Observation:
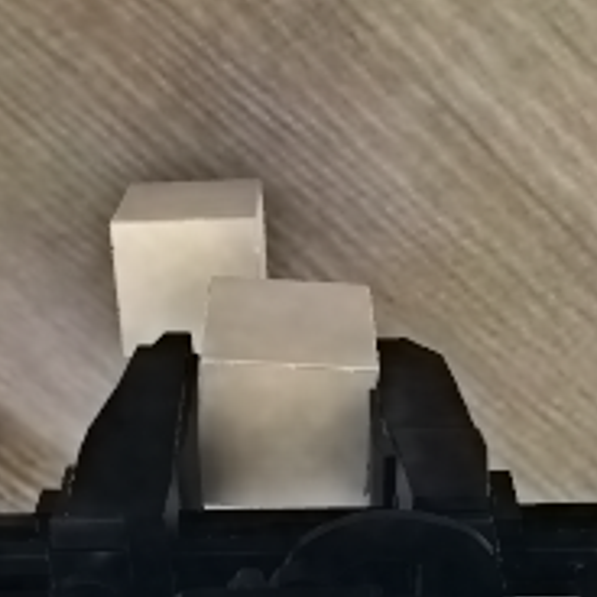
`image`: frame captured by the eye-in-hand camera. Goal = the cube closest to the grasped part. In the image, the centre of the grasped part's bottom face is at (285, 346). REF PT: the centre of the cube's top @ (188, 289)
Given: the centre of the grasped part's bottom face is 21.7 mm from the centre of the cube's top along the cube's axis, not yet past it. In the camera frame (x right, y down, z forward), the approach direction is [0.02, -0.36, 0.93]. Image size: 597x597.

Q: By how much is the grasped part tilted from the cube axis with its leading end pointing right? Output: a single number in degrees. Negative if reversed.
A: -1

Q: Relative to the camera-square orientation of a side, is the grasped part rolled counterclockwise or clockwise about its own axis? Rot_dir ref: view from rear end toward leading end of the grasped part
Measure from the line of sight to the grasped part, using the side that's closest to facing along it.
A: clockwise

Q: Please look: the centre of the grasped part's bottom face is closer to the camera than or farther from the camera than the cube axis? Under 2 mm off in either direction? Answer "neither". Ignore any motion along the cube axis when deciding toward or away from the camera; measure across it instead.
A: neither

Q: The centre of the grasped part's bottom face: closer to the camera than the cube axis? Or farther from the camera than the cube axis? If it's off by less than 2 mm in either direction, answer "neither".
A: neither

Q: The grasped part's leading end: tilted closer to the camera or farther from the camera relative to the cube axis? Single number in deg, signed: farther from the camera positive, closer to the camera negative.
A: -7

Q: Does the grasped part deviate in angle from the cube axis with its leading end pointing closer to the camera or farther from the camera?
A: closer

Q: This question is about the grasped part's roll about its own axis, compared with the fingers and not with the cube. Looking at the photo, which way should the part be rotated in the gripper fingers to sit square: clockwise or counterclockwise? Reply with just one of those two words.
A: counterclockwise

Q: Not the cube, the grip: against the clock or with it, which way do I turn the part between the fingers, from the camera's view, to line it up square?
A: against

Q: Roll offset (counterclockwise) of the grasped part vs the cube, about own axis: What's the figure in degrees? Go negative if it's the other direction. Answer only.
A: -6

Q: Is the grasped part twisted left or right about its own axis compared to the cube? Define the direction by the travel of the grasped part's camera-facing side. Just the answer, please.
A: right

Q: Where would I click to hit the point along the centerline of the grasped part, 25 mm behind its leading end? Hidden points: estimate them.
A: (284, 421)

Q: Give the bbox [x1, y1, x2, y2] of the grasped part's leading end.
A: [206, 273, 369, 414]

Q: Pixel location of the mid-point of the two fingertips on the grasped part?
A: (283, 389)

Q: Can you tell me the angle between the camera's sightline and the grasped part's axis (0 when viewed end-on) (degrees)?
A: 31°

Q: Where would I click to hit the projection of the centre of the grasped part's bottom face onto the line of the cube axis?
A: (178, 329)

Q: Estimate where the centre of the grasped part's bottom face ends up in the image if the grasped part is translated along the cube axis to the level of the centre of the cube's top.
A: (286, 305)

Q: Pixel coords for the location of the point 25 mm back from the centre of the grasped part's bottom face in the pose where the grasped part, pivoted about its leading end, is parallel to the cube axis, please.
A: (284, 404)
